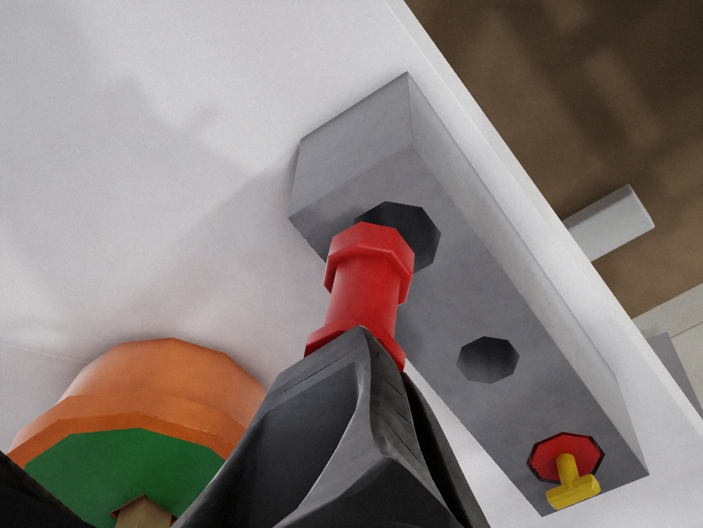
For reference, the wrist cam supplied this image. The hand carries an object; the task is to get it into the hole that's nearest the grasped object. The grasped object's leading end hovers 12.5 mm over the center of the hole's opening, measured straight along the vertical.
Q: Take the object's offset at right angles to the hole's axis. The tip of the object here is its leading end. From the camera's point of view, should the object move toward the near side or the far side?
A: Toward the far side.
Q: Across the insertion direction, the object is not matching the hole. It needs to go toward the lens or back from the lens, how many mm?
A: Back from the lens, 3.7 mm.
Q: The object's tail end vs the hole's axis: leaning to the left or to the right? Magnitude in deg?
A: left, 5 degrees
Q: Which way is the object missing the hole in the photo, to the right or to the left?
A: It's missing it to the left.
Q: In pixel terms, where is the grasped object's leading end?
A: (370, 257)
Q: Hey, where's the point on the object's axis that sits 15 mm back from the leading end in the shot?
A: (364, 295)
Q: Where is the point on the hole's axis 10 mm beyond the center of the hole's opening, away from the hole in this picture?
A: (394, 264)
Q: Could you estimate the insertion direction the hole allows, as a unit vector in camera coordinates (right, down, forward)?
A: [0.03, -0.57, 0.82]
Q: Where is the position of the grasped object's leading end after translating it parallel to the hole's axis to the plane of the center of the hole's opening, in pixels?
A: (371, 228)
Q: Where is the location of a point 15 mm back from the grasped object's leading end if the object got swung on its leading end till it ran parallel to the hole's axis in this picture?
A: (370, 296)
